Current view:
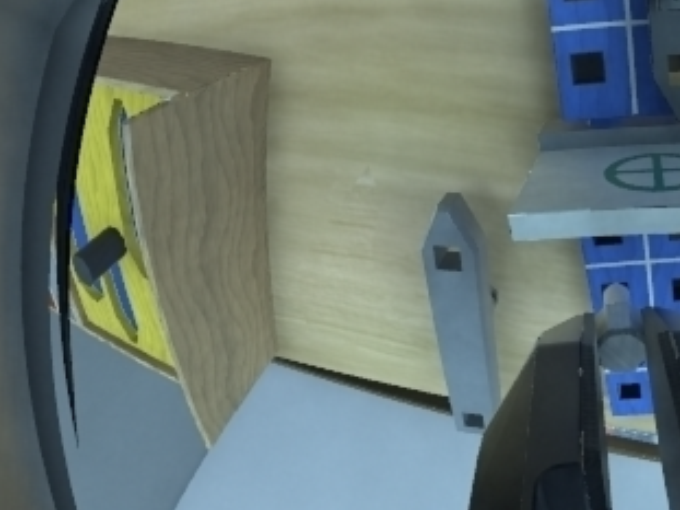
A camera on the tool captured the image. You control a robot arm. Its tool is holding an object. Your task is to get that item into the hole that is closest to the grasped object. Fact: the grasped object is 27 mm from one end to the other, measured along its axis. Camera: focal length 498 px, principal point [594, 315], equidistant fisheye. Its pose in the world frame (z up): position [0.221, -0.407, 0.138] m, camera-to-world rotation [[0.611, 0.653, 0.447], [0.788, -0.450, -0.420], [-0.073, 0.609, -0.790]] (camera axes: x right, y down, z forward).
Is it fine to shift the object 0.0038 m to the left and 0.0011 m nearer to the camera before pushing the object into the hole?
No. Tilt the object's rear end 4 degrees to the left and 7 degrees further from the camera, pivoting on its leading end. Then make that move, and push it straight in.
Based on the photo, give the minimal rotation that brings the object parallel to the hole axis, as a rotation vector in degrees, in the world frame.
[8, 2, 0]
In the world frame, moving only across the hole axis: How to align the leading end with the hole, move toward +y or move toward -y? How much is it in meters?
0.0021 m -y
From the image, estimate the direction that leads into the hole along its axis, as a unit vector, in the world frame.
[0.00, 0.00, -1.00]
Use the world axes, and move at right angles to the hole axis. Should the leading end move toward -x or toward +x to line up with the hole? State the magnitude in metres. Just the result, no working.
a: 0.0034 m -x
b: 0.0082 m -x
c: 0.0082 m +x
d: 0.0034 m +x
a
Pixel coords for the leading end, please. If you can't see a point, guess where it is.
[616, 290]
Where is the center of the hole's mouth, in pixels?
[606, 232]
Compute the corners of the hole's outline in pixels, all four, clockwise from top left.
[591, 221], [618, 219], [621, 243], [595, 245]
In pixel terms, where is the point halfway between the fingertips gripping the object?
[618, 319]
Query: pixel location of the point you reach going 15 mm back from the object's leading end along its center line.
[619, 322]
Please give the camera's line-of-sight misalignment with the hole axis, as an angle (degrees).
28
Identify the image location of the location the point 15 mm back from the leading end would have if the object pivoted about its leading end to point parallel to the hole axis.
[613, 328]
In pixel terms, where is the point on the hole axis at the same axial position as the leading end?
[600, 284]
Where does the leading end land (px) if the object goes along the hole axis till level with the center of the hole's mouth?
[619, 237]
